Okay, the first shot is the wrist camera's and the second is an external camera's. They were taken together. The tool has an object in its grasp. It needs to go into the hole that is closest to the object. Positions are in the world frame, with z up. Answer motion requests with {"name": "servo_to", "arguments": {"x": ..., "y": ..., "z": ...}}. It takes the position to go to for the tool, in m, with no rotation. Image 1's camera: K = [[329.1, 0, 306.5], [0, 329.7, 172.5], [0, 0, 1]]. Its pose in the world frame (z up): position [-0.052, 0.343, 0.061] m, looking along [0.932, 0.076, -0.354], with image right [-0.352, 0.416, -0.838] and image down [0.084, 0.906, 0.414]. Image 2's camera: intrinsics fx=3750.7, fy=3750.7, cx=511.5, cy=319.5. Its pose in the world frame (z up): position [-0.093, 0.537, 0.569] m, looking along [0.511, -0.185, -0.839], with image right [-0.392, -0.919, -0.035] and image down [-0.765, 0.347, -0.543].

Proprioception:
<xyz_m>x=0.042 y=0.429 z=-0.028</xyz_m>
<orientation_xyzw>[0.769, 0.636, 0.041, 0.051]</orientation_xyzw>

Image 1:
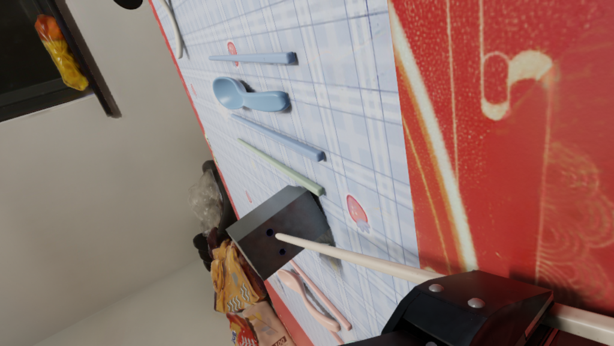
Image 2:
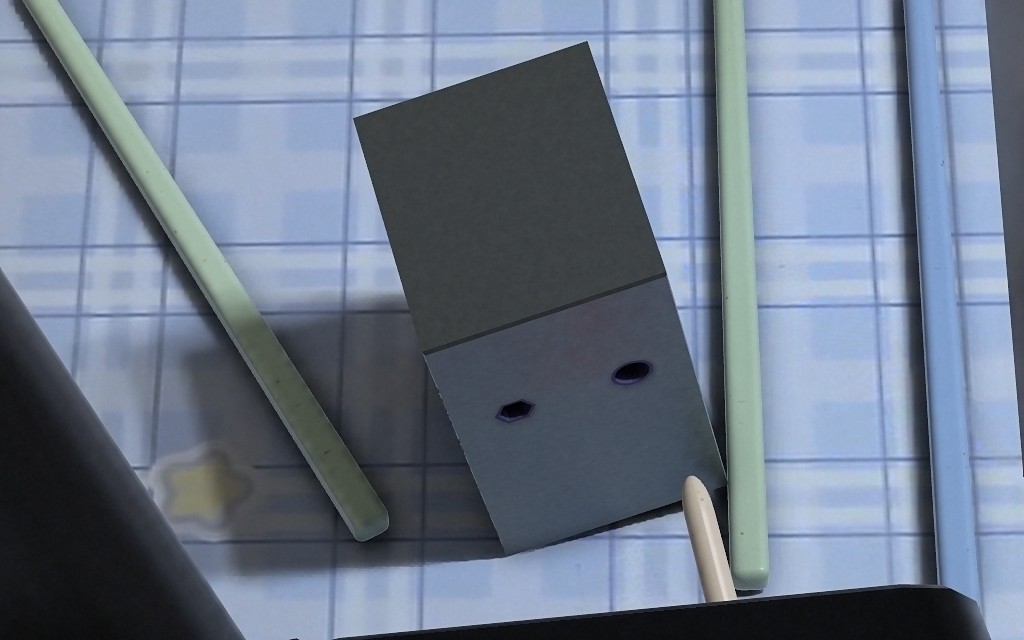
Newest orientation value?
[0.769, 0.636, 0.041, 0.051]

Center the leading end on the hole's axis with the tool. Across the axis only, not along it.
{"name": "servo_to", "arguments": {"x": 0.043, "y": 0.433, "z": -0.029}}
